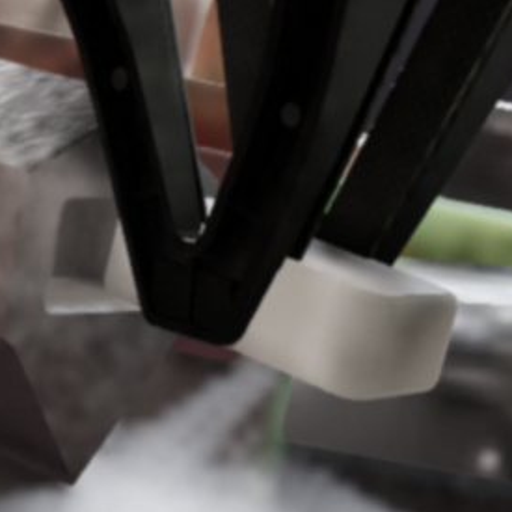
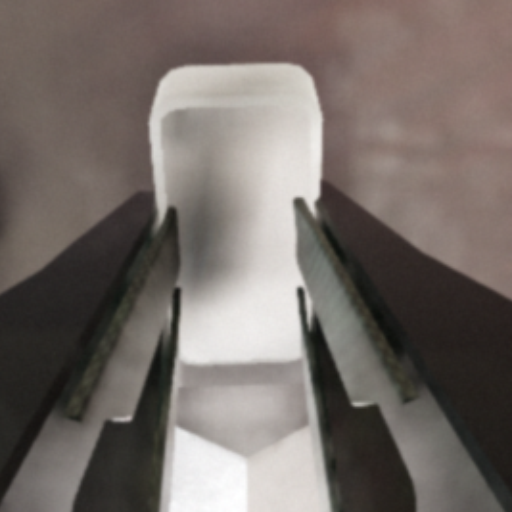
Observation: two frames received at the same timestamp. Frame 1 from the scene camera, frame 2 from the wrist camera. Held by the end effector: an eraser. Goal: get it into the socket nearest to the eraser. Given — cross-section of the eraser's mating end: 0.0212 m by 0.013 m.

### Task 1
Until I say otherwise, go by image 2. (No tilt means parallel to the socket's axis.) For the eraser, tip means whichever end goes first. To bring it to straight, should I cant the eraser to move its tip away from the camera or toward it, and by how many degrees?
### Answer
Tip away from the camera, 4°
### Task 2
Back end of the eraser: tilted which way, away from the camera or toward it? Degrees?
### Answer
Away from the camera, 4°
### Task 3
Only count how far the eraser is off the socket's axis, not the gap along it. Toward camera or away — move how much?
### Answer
3.6 mm away from the camera.
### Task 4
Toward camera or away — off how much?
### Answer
3.6 mm toward the camera.
